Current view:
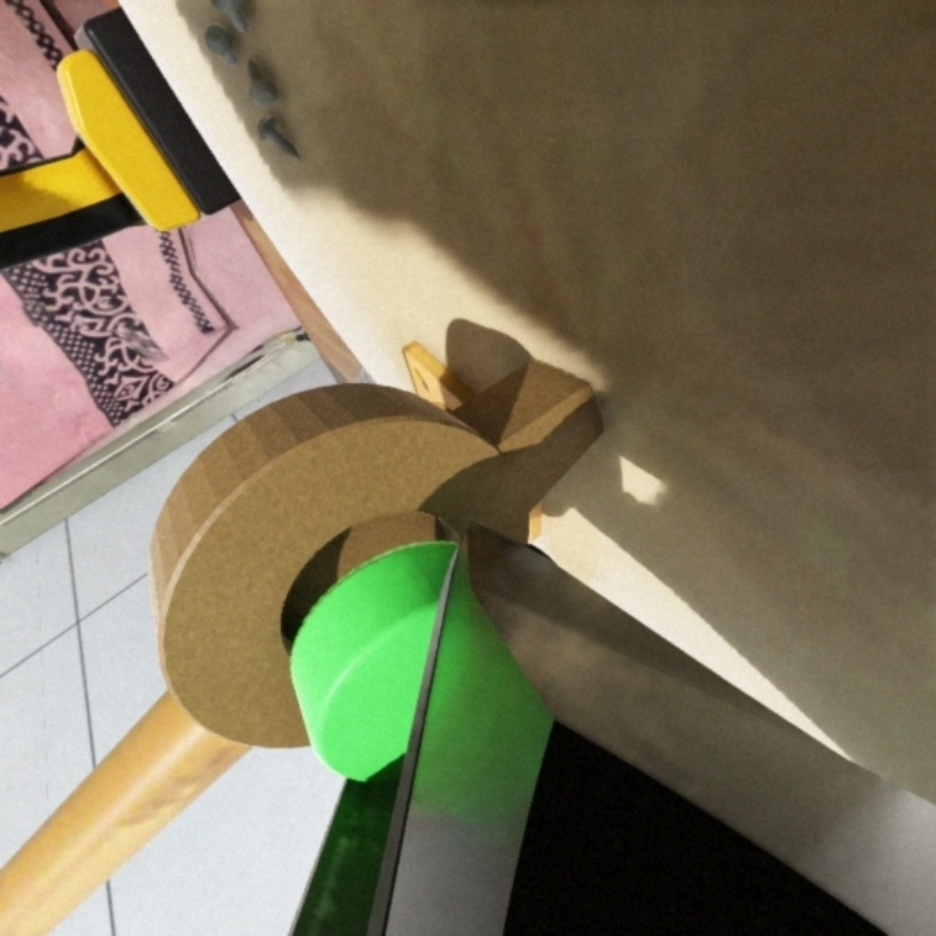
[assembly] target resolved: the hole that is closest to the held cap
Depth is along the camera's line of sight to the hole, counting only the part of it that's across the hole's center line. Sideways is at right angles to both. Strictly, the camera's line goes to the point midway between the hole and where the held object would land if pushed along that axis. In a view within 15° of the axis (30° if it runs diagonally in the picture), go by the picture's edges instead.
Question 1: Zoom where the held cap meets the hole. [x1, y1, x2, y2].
[90, 430, 510, 850]
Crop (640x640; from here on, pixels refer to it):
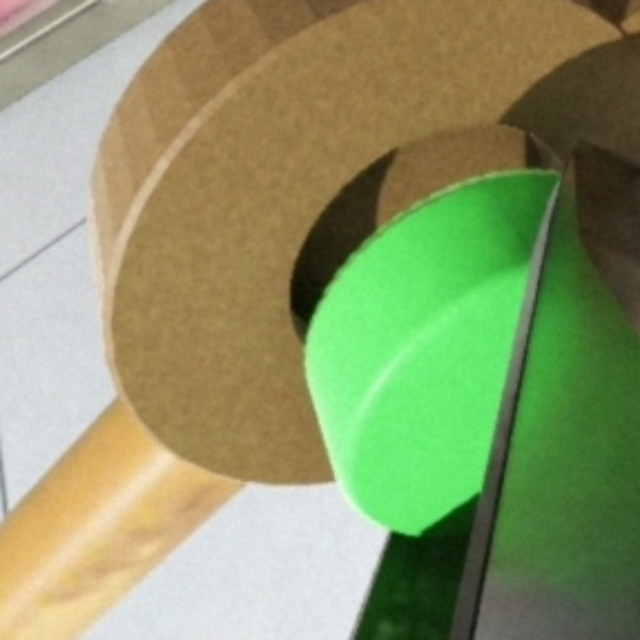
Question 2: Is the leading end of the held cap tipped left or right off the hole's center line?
Right
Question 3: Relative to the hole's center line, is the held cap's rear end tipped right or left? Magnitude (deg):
5° left
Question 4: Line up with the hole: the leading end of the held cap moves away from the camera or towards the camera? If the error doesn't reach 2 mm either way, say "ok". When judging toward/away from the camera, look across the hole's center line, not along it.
Away
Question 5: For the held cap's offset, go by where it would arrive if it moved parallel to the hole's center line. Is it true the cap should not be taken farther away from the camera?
No
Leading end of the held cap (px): [481, 310]
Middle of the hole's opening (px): [444, 256]
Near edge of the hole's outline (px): [376, 159]
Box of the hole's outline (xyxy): [290, 123, 571, 379]
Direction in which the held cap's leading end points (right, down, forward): [-0.47, -0.46, 0.76]
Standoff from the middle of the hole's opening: 13.7 mm
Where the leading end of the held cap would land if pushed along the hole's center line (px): [425, 230]
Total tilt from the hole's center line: 5°
